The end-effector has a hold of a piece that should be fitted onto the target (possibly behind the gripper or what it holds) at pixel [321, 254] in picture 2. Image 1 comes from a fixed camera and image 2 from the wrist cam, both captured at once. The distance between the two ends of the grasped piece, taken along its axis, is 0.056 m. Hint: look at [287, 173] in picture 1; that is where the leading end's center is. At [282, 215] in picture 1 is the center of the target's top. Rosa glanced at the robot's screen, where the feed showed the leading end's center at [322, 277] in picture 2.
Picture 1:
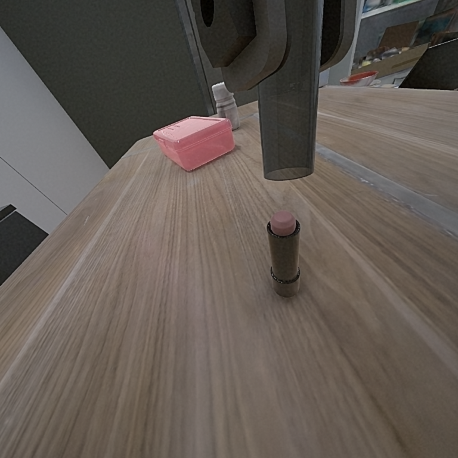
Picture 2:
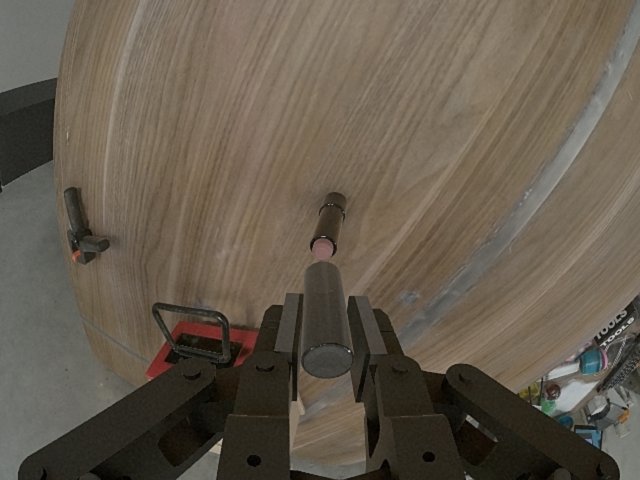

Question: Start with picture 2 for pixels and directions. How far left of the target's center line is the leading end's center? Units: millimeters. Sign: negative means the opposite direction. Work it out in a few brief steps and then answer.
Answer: Leading end at [322, 277], target at [321, 254]
Gap along the axis ≈ 19.8 mm
Pushed straight on, it lands at [327, 255]
Its miss has a component of 6.3 px right
Scale that way ≈ 1.81 px/mm
Offset = 6.3 / 1.81 = 3.5 mm
=> -3.5
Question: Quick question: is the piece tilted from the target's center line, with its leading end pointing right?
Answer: No
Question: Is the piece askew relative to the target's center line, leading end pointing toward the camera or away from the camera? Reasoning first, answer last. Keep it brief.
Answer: Leading end at [322, 277]
50 mm back along its center line: [326, 349]
If it were straight, that would be at [301, 361]
The difference has a component of 14.4 px toward the camera
At about 1.52 px/mm, that's 14.4 / 1.52 = 9.5 mm
Its back end leans asin(9.5 / 50) = 11° that way, so its leading end points away from the camera
=> Away
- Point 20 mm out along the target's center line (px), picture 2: [315, 277]
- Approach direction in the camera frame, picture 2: [0.16, -0.52, 0.84]
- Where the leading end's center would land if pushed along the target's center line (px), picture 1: [288, 212]
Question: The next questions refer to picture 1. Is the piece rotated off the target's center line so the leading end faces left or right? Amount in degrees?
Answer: 0°
